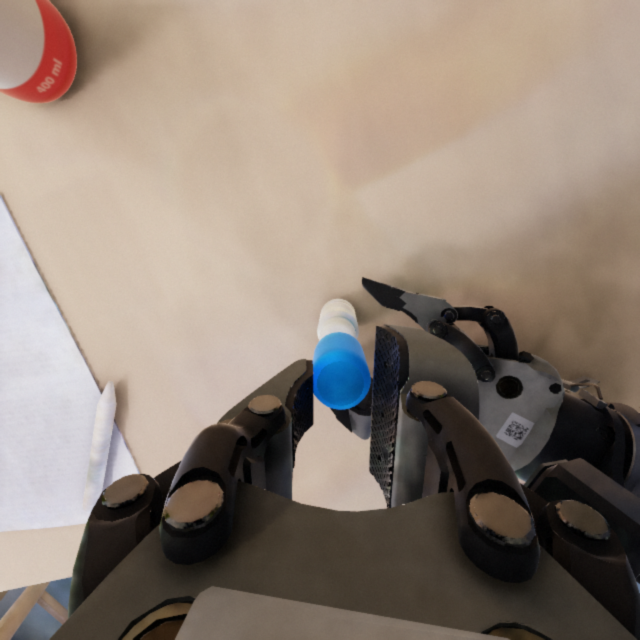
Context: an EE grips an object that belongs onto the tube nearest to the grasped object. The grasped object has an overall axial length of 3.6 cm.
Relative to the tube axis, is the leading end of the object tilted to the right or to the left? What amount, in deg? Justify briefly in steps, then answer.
Leading end at (338, 356)
30 mm back along its center line: (340, 378)
If it were straight, that would be at (338, 383)
The difference has a component of 1.3 px to the right
At about 2.47 px/mm, that's 1.3 / 2.47 = 0.5 mm
Its tail end leans asin(0.5 / 30) = 1° that way, so its leading end points to the left
Answer: 1 degree left
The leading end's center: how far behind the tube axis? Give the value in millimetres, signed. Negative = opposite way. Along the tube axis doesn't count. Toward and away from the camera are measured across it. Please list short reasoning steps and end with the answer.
Leading end at (338, 356), tube at (338, 340)
Gap along the axis ≈ 25.4 mm
Pushed straight on, it lands at (338, 339)
Its miss has a component of 0.9 px toward the viewer
Scale that way ≈ 1.66 px/mm
Offset = 0.9 / 1.66 = 0.5 mm
Answer: -0.5
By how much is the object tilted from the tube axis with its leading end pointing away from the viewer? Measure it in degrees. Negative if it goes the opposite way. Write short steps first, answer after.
If it were straight, the object would be seen about 21° from end-on
It's seen about 17° from end-on
Its tail end leans 21 - 17 = 4° toward the viewer, so its leading end points away from the viewer
Answer: 4
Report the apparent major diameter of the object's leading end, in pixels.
50
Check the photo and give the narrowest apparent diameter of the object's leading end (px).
47
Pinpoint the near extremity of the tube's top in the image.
(337, 322)
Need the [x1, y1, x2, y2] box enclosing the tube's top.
[319, 322, 357, 358]
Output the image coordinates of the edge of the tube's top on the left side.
(318, 340)
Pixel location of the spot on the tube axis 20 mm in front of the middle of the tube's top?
(338, 353)
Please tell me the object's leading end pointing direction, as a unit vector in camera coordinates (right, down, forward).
[0.04, -0.19, 0.98]
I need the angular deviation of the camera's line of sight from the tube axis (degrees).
19
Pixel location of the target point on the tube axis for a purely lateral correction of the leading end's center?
(338, 357)
